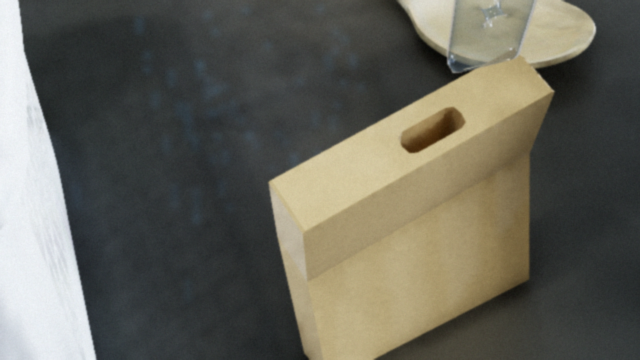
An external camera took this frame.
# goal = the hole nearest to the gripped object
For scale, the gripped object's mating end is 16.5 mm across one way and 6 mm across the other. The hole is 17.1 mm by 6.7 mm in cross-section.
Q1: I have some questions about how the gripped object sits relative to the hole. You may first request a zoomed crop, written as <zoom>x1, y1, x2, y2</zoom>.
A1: <zoom>350, 0, 600, 250</zoom>
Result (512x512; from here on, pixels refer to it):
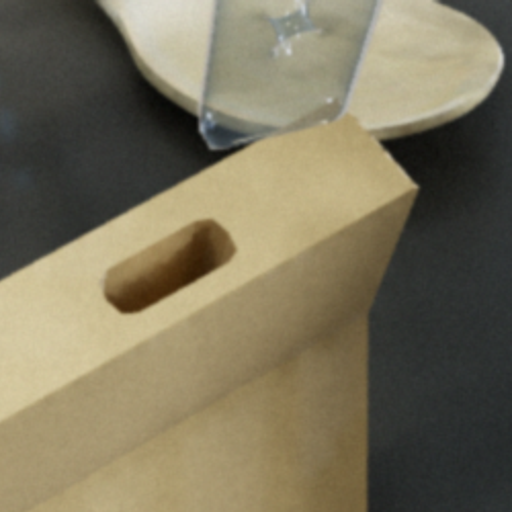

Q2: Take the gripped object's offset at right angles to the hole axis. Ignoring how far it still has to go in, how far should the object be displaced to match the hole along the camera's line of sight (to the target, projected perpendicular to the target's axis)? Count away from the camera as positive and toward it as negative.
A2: -8.3 mm

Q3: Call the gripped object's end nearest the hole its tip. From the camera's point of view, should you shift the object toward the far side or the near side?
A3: The near side

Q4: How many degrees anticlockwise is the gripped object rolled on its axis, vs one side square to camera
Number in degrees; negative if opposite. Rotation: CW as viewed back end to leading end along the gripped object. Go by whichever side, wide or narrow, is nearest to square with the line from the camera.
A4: 31

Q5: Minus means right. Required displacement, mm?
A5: 7.5 mm

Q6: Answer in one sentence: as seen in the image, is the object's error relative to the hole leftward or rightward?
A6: Its error is rightward.

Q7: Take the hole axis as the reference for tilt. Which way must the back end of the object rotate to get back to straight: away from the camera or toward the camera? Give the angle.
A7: Away from the camera, 8°

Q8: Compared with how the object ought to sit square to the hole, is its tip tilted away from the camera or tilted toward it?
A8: Away from the camera

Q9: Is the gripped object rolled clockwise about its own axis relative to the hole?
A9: Yes

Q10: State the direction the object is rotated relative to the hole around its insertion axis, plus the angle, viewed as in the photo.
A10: clockwise, 18°

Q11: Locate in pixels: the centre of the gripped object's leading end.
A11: (270, 119)

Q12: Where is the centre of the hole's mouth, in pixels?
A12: (168, 266)

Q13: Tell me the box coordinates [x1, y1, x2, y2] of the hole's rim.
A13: [100, 219, 234, 313]

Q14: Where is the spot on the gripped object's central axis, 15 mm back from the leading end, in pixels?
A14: (288, 49)

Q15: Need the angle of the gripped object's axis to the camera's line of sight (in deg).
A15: 28

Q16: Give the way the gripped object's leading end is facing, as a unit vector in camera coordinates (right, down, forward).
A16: [0.05, 0.33, 0.94]

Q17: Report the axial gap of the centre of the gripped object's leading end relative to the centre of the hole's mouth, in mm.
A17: 20.2

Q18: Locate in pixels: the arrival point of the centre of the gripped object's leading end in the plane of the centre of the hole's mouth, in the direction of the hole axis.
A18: (244, 219)

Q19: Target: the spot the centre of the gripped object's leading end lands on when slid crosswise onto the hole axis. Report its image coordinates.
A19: (186, 168)

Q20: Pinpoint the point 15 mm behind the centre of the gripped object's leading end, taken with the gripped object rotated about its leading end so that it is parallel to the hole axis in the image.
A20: (292, 31)
